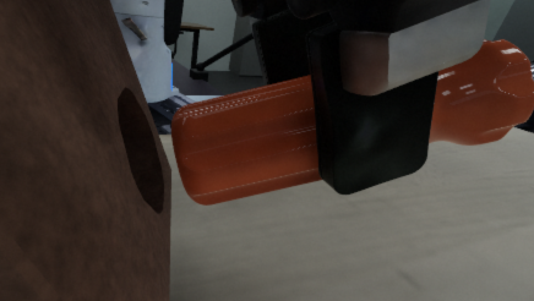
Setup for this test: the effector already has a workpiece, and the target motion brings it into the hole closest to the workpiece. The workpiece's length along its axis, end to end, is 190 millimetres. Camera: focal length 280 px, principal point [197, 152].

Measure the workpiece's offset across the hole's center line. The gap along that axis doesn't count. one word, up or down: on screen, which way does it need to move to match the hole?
up
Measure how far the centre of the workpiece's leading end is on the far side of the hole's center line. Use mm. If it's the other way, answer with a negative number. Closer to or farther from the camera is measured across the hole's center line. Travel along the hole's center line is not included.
4.6
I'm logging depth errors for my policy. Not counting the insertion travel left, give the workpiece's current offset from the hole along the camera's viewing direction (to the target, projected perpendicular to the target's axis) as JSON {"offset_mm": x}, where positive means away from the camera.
{"offset_mm": 4.6}
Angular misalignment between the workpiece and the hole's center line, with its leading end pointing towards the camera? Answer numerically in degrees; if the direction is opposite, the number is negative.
1
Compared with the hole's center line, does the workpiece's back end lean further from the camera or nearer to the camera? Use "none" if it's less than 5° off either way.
none
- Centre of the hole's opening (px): [144, 150]
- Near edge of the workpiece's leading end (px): [174, 162]
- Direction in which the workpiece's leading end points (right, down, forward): [-0.97, 0.23, 0.03]
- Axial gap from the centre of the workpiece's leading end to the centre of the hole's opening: 7.9 mm
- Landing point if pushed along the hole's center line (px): [153, 166]
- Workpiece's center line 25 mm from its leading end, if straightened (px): [264, 136]
